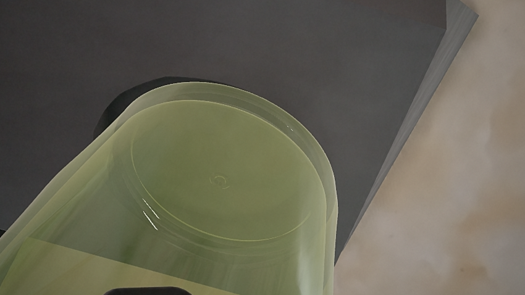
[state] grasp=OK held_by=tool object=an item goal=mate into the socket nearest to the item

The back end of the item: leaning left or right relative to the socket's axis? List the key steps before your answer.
Leading end at [223, 172]
30 mm back along its center line: [187, 256]
If it were straight, that would be at [196, 258]
The difference has a component of 9.6 px left
At about 4.18 px/mm, that's 9.6 / 4.18 = 2.3 mm
Its back end leans asin(2.3 / 30) = 4° that way, so its leading end points right
=> left
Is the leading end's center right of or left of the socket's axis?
right
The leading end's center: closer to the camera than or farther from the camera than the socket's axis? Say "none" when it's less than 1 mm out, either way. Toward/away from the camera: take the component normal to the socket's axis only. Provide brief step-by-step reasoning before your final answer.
Leading end at [223, 172], socket at [206, 171]
Gap along the axis ≈ 6.8 mm
Pushed straight in, it lands at [229, 155]
Its miss has a component of 22.4 px closer to the camera
Scale that way ≈ 2.47 px/mm
Offset = 22.4 / 2.47 = 9.1 mm
=> closer
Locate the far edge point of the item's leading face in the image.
[201, 239]
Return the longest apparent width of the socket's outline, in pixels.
237 px
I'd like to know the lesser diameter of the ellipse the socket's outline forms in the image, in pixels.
161 px
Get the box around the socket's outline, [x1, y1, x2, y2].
[93, 76, 322, 248]
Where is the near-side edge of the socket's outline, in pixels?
[234, 84]
